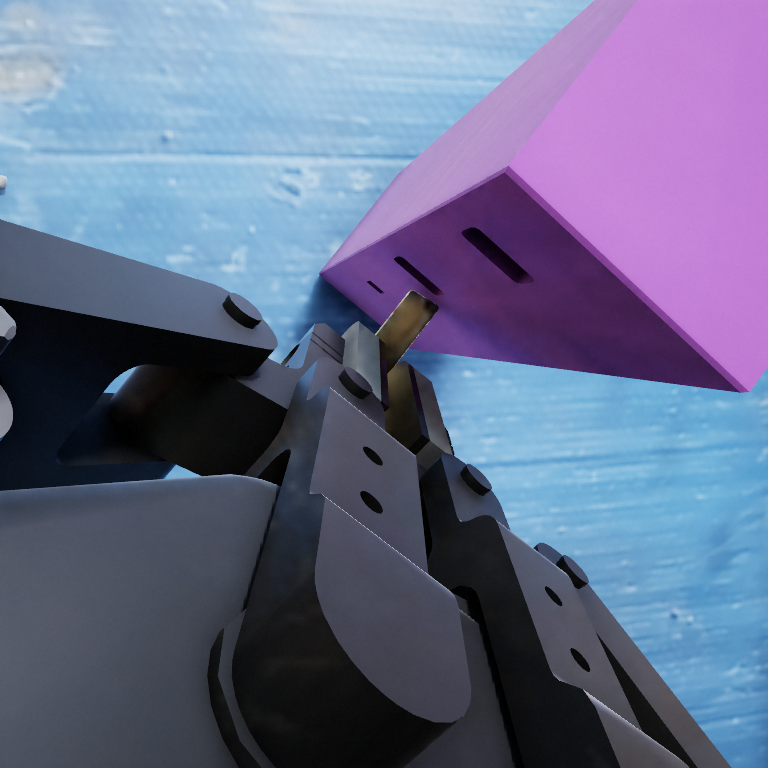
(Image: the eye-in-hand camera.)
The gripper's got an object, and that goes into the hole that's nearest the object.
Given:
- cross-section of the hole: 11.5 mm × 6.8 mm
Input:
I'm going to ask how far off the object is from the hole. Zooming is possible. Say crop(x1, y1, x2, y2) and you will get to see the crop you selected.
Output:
crop(350, 220, 490, 360)
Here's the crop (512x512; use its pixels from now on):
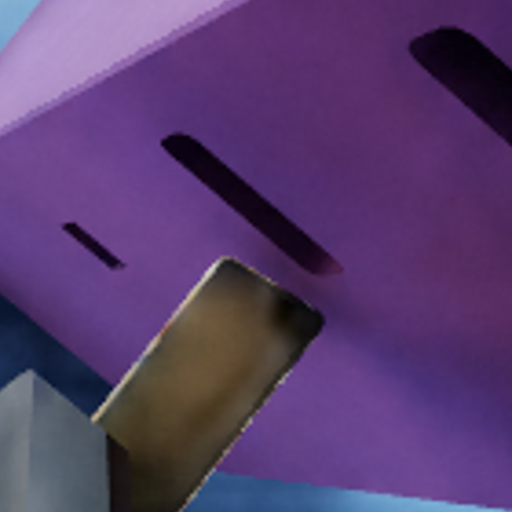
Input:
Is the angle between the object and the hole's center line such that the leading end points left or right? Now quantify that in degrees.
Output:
0 degrees
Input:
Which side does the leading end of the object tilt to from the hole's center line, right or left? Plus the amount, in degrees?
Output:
0 degrees
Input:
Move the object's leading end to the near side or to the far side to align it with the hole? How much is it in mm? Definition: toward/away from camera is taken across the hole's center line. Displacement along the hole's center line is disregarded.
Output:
8 mm to the near side
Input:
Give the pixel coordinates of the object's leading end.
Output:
(280, 281)
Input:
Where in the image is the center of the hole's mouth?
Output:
(251, 206)
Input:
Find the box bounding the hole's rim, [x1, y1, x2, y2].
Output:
[154, 129, 351, 277]
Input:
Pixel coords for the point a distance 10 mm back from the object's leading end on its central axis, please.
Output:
(172, 420)
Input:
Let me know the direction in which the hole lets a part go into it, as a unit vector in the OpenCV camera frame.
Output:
[0.61, -0.79, 0.07]
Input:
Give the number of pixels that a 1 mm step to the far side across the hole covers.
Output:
4.1
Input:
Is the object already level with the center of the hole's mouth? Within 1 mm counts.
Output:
Yes
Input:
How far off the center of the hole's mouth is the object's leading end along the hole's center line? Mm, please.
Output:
0 mm
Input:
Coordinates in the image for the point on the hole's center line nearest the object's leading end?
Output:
(245, 213)
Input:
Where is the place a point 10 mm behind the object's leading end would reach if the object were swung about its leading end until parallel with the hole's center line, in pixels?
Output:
(171, 420)
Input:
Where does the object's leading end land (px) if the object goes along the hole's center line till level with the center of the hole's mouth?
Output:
(285, 274)
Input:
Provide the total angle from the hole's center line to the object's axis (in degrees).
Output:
1
